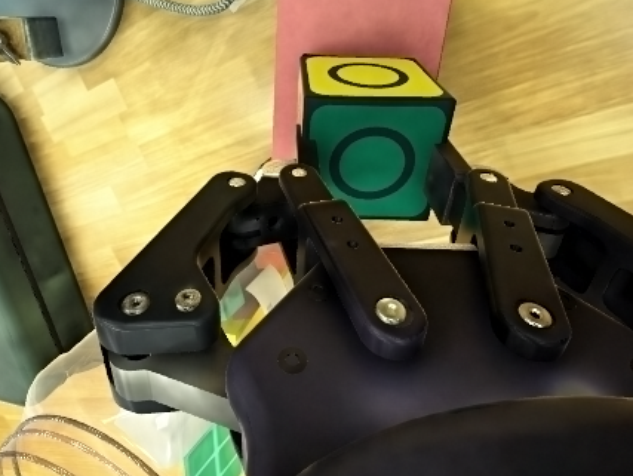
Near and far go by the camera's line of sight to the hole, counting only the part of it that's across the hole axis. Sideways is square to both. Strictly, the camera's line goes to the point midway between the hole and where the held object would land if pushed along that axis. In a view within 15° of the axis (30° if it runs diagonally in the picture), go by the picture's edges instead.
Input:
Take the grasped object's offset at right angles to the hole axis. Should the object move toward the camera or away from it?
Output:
away
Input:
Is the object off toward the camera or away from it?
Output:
toward
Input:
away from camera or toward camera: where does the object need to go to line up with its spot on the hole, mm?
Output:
away from camera, 2.5 mm
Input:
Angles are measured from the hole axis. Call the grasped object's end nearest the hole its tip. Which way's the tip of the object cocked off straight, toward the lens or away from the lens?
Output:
Toward
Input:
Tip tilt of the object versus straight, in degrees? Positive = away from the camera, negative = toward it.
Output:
-8°
